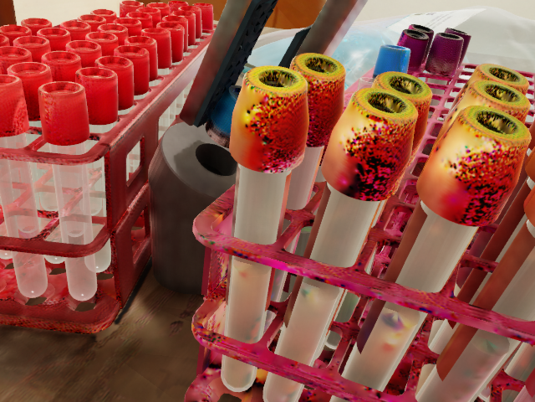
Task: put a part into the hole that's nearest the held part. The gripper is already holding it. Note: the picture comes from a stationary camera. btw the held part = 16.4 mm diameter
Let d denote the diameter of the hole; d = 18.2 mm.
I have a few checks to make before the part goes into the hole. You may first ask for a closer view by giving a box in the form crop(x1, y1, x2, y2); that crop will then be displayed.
crop(160, 90, 270, 200)
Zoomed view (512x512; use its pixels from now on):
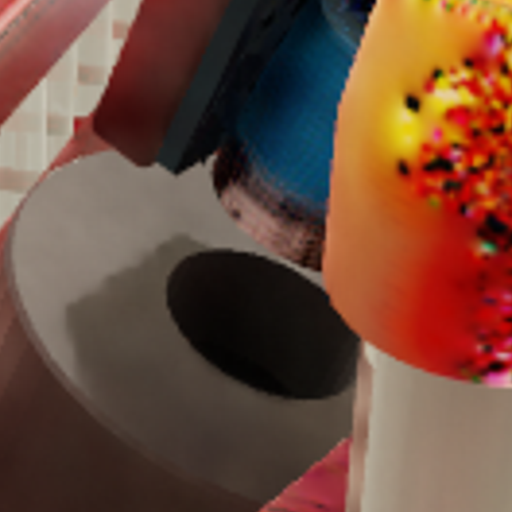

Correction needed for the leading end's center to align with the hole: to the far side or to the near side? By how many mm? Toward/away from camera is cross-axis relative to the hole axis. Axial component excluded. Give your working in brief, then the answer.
Leading end at [301, 211], hole at [266, 323]
Gap along the axis ≈ 12.1 mm
Pushed straight in, it lands at [244, 316]
Its miss has a component of 4.8 px to the near side
Scale that way ≈ 6.83 px/mm
Offset = 4.8 / 6.83 = 0.7 mm
Answer: Far side, 0.7 mm

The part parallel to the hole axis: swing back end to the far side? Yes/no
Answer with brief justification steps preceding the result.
Leading end at [301, 211]
10 mm back along its center line: [353, 117]
If it were straight, that would be at [350, 119]
The difference has a component of 3.6 px to the far side
At about 6.4 px/mm, that's 3.6 / 6.4 = 0.6 mm
Its back end leans asin(0.6 / 10) = 3° that way, so its leading end points to the near side
Answer: No

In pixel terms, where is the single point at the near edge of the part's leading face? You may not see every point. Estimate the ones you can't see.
[276, 256]

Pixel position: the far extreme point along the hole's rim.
[294, 269]

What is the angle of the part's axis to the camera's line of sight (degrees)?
60°

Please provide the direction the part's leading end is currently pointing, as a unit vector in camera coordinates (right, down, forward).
[-0.47, 0.69, 0.55]

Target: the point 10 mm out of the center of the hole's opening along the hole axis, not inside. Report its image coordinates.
[312, 237]

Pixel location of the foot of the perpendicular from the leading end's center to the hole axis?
[323, 218]
